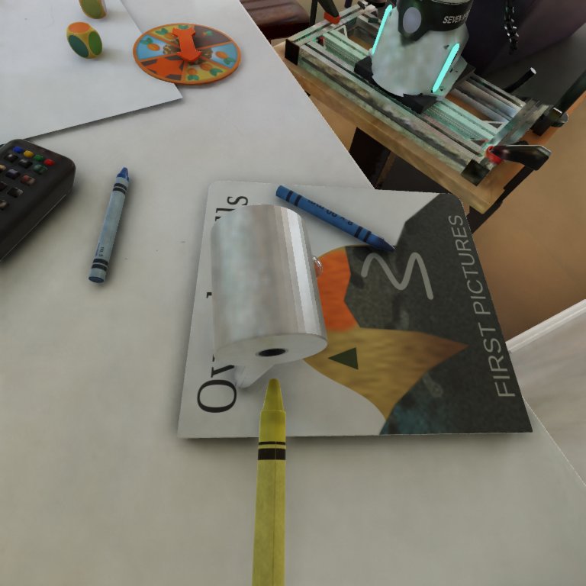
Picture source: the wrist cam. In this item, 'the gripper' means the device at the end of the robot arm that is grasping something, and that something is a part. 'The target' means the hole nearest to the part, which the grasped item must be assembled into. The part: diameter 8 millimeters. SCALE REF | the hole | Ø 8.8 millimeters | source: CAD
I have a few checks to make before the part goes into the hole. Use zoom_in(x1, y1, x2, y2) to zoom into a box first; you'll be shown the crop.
zoom_in(150, 300, 330, 480)
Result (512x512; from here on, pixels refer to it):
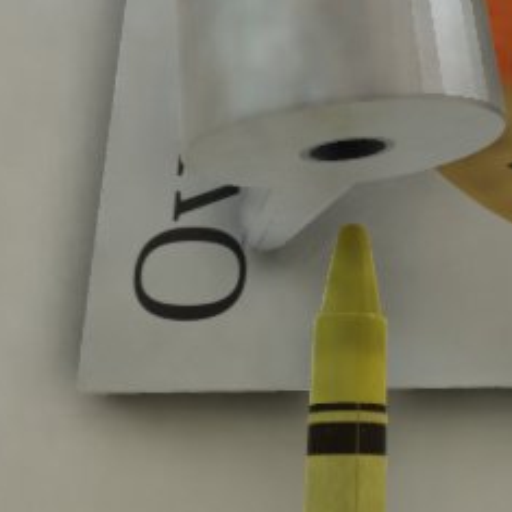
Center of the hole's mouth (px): [347, 150]
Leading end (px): [353, 223]
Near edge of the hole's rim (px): [346, 140]
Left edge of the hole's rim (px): [308, 154]
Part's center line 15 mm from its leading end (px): [349, 366]
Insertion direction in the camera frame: [-0.13, -0.90, 0.41]
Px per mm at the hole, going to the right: 8.9
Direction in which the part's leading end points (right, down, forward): [0.00, -0.86, 0.51]
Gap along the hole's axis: 7.5 mm
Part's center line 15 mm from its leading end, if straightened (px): [368, 365]
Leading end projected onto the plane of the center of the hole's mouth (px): [346, 159]
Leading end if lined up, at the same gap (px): [354, 216]
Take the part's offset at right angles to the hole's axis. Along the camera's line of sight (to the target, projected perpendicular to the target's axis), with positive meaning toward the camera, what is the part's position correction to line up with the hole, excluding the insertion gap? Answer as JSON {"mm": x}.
{"mm": 4.3}
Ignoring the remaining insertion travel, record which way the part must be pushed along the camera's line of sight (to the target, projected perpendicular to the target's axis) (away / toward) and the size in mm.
Toward, 4.3 mm
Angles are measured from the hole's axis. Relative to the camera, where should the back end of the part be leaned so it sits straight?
Away from the camera
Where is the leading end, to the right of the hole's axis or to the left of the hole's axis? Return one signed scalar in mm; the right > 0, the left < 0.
-0.2
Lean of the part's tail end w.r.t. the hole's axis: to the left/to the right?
Left
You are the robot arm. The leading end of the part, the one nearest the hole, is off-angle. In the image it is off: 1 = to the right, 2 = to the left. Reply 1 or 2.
1
